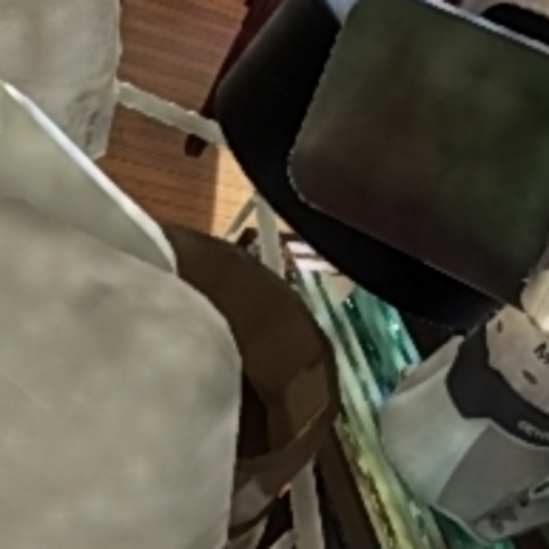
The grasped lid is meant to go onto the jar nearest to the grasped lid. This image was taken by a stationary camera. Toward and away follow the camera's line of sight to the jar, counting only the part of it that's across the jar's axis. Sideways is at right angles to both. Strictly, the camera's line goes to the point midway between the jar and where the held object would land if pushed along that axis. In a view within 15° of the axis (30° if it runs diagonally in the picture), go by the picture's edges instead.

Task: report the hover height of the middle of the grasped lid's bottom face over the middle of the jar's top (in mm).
20.3
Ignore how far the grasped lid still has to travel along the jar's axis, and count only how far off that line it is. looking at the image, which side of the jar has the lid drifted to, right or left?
right
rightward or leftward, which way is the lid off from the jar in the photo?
rightward
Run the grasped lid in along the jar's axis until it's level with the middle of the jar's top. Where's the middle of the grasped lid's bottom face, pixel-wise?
(279, 293)
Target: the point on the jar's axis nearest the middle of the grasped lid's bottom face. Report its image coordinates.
(288, 230)
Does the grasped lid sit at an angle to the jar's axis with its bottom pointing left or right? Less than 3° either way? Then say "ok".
left
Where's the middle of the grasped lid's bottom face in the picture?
(357, 192)
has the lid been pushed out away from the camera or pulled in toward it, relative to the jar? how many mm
pushed out away from the camera, 15.8 mm
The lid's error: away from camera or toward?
Away from the camera.
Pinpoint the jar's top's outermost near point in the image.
(137, 429)
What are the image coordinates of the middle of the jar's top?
(210, 336)
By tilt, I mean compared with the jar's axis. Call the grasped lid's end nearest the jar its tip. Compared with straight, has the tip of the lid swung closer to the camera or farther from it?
closer
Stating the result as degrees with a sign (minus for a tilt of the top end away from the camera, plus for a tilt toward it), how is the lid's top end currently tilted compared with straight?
-10°
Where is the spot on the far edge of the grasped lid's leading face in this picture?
(386, 146)
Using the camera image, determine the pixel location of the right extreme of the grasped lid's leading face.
(492, 309)
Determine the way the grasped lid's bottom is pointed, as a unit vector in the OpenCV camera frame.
[-0.57, 0.67, 0.47]
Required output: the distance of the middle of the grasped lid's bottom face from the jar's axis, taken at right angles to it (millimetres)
16.2
